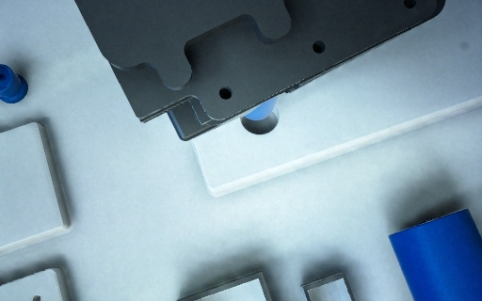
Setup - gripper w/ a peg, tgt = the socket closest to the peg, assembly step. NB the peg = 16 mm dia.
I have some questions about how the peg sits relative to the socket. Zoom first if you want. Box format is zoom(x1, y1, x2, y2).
zoom(220, 50, 320, 150)
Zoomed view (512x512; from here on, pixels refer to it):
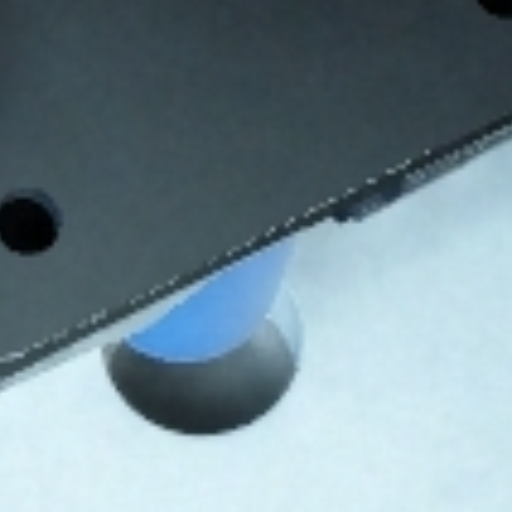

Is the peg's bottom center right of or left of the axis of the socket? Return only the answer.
Left

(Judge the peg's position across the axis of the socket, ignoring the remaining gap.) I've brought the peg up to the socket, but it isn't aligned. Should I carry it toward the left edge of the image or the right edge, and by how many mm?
The right edge, 1.4 mm

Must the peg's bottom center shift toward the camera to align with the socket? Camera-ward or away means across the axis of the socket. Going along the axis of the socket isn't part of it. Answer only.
Yes

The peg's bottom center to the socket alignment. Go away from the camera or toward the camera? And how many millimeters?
3.7 mm toward

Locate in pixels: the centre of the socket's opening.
[201, 337]

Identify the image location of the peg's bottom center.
[183, 266]

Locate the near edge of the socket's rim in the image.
[204, 434]

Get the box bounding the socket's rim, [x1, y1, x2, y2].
[102, 242, 301, 433]

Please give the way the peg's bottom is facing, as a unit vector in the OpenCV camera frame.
[-0.01, 0.14, 0.99]

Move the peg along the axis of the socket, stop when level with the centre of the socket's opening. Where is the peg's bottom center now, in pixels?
[184, 296]

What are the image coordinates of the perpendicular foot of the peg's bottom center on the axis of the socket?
[201, 309]

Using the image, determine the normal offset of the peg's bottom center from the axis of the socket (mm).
3.9

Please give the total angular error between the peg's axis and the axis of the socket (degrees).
6.0
